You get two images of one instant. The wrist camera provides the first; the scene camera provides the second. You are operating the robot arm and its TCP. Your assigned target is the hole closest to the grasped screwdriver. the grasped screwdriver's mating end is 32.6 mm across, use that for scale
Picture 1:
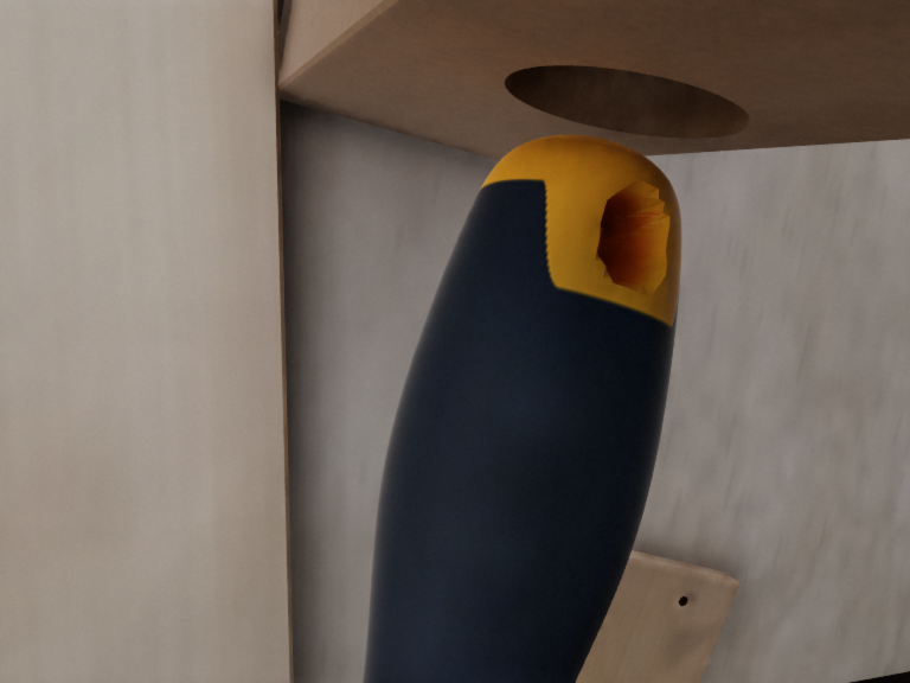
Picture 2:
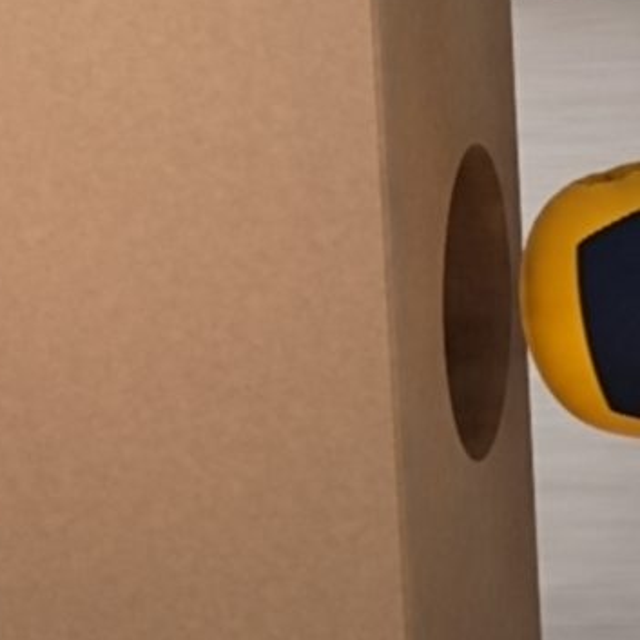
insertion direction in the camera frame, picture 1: [0.21, -0.97, -0.12]
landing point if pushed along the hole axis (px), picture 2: [473, 313]
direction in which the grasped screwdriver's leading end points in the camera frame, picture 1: [0.25, -0.97, 0.07]

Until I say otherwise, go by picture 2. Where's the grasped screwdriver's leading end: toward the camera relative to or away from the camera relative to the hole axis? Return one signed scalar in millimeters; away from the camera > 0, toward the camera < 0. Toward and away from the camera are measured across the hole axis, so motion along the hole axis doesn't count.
-2.3

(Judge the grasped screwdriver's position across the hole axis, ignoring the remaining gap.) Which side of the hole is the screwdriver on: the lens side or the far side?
the lens side
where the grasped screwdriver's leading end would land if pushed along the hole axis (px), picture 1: [604, 101]
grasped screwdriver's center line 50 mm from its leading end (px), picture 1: [505, 505]
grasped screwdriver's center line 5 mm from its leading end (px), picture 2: [580, 308]
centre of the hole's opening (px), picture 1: [622, 106]

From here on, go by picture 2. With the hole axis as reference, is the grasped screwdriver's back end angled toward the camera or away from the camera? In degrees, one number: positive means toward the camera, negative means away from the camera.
9
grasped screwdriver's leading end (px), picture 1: [593, 150]
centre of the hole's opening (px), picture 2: [478, 302]

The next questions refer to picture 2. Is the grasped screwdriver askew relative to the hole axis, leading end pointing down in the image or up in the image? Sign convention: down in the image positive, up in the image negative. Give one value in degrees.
7

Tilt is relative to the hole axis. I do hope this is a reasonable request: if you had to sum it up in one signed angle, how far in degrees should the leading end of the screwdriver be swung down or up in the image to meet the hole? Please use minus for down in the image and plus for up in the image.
+7°
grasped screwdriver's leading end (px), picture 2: [535, 314]
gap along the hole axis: 6.7 mm
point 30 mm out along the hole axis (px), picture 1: [572, 318]
